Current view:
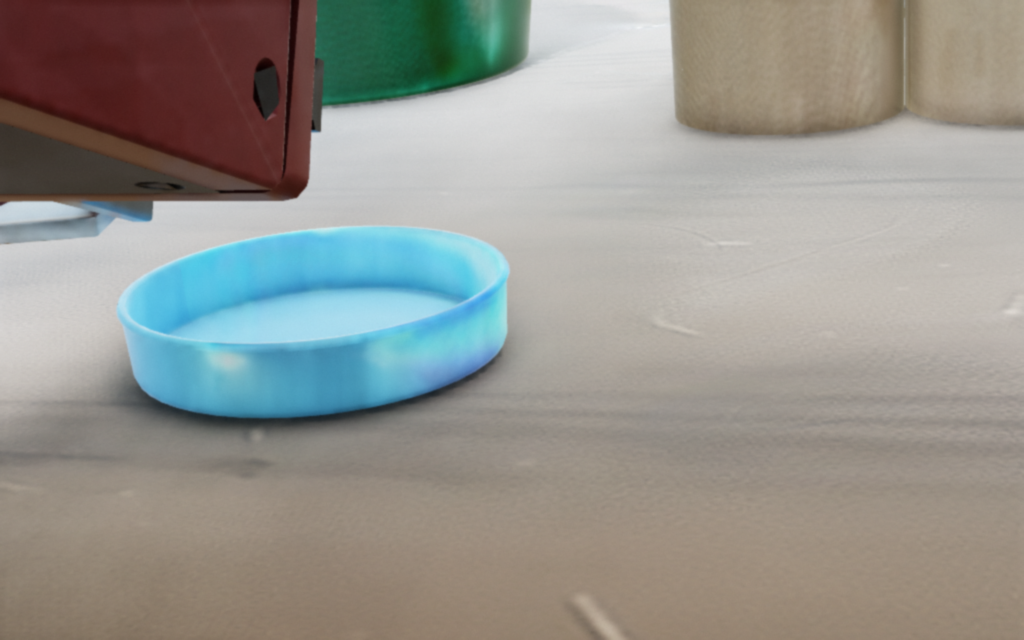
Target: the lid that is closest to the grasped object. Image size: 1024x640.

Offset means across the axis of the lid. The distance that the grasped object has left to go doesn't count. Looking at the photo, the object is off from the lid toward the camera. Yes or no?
Yes
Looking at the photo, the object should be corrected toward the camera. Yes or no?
No
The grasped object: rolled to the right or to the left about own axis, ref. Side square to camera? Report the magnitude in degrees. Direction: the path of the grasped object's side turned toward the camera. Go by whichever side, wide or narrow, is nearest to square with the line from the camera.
Left, 19 degrees
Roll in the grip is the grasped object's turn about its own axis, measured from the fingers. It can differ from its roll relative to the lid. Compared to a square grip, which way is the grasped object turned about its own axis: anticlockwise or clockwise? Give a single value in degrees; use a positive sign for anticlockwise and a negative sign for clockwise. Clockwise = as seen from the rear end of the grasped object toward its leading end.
14
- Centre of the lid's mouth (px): [314, 278]
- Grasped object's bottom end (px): [55, 223]
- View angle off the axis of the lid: 74 degrees
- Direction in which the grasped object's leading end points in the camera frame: [0.08, 0.95, 0.31]
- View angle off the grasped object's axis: 77 degrees
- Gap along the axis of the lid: 19 mm
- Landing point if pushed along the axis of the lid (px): [76, 340]
